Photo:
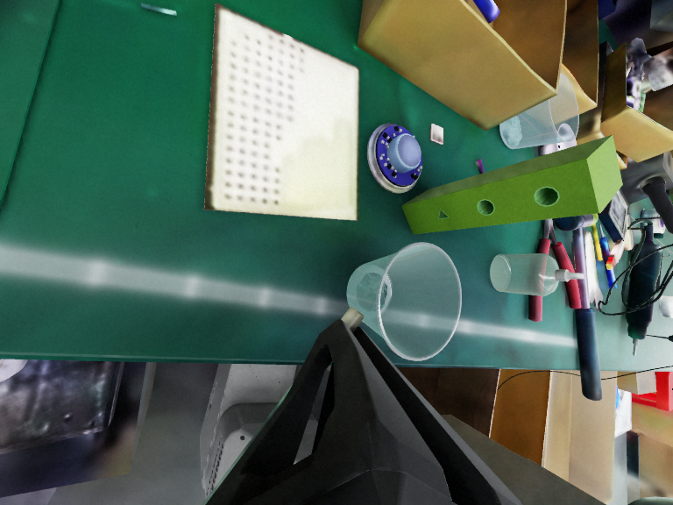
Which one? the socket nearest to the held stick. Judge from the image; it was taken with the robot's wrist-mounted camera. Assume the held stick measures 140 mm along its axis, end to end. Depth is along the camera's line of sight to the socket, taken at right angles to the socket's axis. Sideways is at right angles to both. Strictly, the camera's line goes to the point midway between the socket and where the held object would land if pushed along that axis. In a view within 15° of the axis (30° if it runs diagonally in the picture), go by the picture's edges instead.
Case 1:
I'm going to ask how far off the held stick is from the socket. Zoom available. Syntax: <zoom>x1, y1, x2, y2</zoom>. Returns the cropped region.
<zoom>320, 130, 590, 400</zoom>
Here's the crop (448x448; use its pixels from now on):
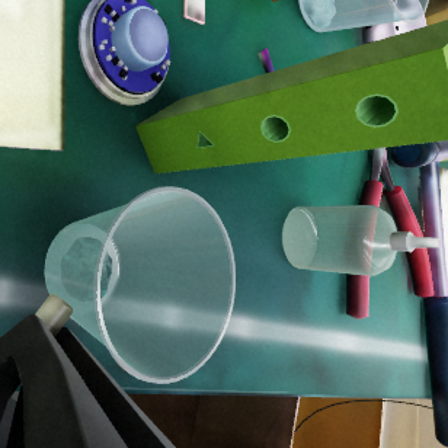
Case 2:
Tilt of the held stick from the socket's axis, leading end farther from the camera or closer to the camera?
closer
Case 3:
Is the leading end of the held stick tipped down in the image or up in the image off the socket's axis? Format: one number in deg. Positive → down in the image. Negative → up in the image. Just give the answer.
-15
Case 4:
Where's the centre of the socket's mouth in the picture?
[275, 128]
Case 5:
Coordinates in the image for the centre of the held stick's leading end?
[63, 300]
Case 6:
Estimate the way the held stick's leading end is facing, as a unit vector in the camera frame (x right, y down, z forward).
[0.61, -0.77, 0.17]
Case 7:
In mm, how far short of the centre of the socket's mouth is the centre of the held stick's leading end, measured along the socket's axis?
123.6 mm
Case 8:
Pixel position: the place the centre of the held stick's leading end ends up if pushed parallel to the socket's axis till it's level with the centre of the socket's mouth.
[277, 131]
